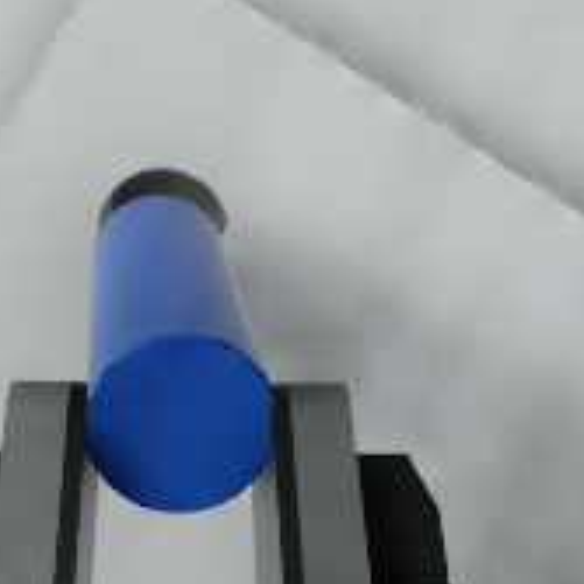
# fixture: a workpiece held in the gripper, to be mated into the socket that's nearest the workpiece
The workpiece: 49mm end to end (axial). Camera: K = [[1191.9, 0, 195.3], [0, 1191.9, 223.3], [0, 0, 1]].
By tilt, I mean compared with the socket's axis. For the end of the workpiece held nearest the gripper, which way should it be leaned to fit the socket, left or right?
left
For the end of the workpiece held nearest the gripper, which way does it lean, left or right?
right
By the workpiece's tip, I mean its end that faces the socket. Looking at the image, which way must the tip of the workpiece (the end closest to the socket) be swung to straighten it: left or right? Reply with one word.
right
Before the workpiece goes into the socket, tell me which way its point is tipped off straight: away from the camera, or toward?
Away
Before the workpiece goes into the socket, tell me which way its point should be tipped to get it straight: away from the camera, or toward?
Toward
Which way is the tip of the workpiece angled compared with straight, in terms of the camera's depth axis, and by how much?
Away from the camera, 2°
